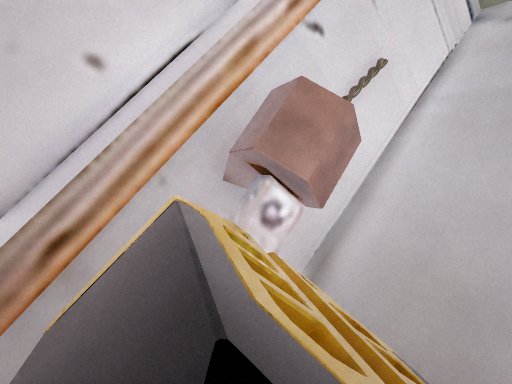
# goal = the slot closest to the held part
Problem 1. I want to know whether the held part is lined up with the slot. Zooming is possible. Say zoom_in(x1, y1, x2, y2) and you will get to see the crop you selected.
zoom_in(200, 100, 360, 260)
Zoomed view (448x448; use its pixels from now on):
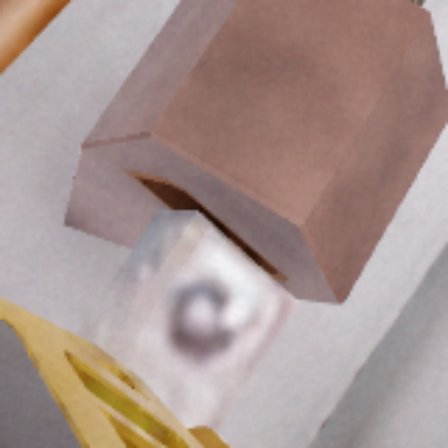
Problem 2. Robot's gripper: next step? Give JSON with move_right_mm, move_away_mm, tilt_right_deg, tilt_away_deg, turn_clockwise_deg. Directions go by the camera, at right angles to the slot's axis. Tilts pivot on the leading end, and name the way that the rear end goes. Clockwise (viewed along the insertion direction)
{"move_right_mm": -3.9, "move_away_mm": 10.7, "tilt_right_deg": 1, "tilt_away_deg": -2, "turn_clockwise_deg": 0}
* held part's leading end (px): (237, 250)
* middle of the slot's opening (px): (208, 226)
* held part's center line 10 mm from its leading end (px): (182, 334)
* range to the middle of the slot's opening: 10.3 cm
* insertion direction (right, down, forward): [0.52, -0.82, 0.24]
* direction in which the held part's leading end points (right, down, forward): [0.54, -0.82, 0.21]
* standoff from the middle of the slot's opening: 3.9 mm
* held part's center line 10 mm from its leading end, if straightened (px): (184, 335)
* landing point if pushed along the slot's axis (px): (257, 218)
